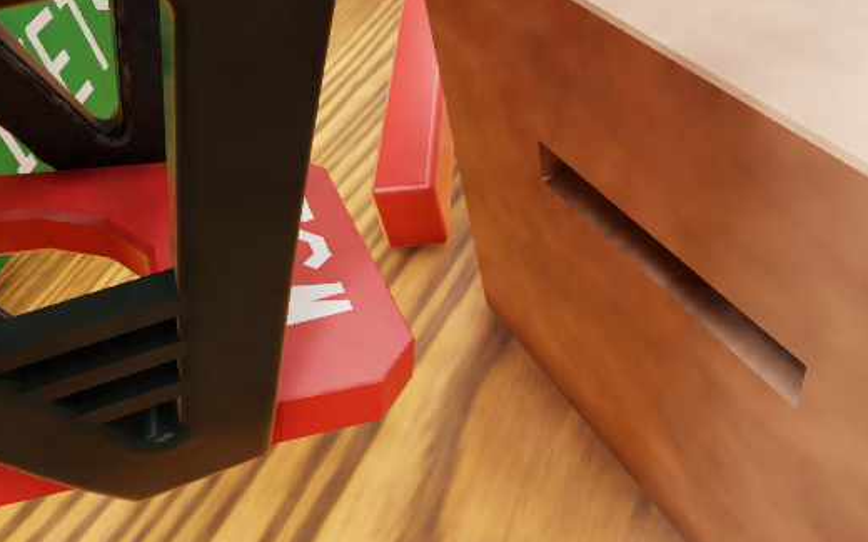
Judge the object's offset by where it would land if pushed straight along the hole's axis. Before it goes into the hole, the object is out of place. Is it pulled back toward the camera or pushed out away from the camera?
Pushed out
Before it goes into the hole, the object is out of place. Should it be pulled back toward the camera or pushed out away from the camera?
Pulled back
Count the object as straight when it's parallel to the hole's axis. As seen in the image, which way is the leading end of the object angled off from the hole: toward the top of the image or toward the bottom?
bottom
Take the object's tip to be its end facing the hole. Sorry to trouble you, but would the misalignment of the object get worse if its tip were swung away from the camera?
Yes
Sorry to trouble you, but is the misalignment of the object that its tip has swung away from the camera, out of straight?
Yes
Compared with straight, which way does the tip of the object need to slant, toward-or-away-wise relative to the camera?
Toward the camera
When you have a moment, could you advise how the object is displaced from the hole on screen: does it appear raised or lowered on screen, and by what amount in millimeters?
Raised, 16.6 mm
